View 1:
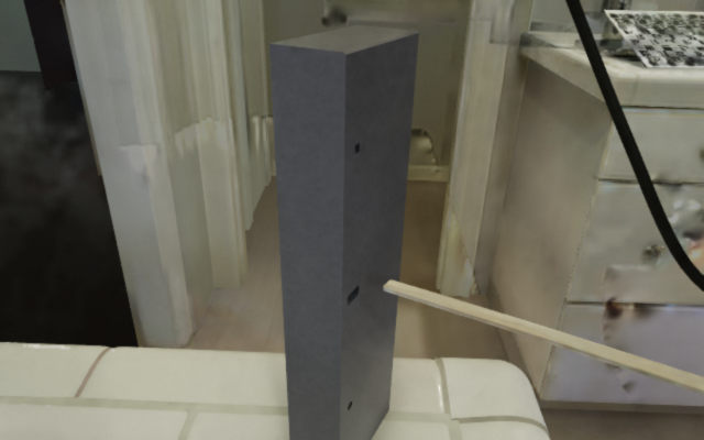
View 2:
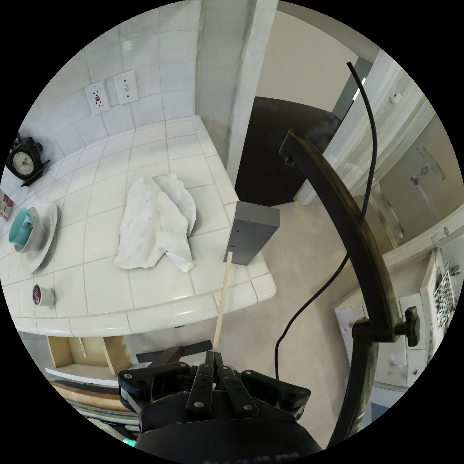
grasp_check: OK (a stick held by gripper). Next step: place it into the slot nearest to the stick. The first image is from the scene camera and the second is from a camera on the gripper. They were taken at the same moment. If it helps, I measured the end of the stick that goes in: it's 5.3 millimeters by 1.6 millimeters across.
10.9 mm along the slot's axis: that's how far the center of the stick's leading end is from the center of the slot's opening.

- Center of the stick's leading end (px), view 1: [386, 284]
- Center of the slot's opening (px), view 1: [353, 295]
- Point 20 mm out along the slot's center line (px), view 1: [418, 318]
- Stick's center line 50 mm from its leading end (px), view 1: [588, 353]
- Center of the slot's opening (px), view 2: [232, 246]
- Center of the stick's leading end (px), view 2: [230, 251]
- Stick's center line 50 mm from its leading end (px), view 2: [223, 294]
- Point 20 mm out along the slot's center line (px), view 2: [230, 261]
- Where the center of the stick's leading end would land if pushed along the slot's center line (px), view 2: [231, 243]
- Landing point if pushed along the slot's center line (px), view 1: [350, 273]
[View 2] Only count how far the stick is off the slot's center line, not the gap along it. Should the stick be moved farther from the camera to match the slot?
Yes
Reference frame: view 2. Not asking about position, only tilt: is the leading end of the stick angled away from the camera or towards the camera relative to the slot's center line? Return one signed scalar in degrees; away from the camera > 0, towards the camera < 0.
-0.7
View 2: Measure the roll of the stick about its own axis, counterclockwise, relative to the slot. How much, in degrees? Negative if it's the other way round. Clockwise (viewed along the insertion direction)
-6.7
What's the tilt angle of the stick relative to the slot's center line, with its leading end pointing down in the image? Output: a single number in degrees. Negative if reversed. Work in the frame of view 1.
-0.9
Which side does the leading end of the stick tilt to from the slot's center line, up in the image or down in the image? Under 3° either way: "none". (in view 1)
none
